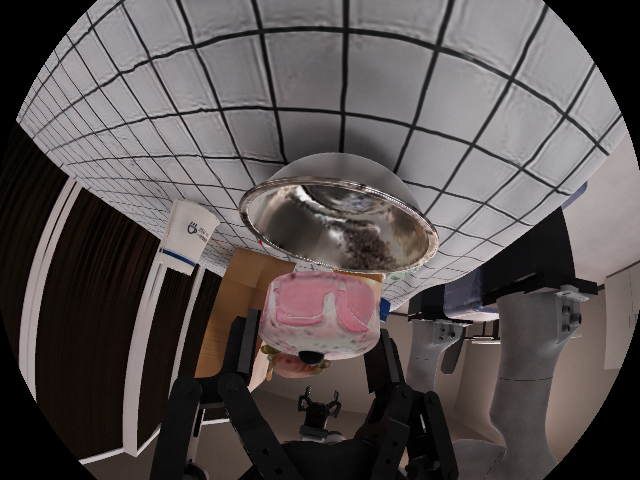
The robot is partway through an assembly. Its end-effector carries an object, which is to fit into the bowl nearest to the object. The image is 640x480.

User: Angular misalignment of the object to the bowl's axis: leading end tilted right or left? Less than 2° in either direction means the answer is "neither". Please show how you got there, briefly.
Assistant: Leading end at (323, 292)
50 mm back along its center line: (316, 373)
If it were straight, that would be at (305, 370)
The difference has a component of 11.5 px right
At about 1.74 px/mm, that's 11.5 / 1.74 = 6.6 mm
Its tail end leans asin(6.6 / 50) = 8° that way, so its leading end points left
=> Left

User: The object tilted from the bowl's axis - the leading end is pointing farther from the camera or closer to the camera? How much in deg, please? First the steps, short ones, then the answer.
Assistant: If it were straight, the object would be seen about 81° from end-on
It's seen about 69° from end-on
Its tail end leans 81 - 69 = 12° closer to the camera, so its leading end points farther from the camera
=> Farther, 12°
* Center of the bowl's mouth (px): (335, 243)
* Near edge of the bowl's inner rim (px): (346, 188)
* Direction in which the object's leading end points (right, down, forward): [0.08, -0.82, 0.57]
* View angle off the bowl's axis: 68°
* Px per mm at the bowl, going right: 1.5
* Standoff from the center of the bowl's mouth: 34.3 mm
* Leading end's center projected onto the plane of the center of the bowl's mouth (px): (334, 242)
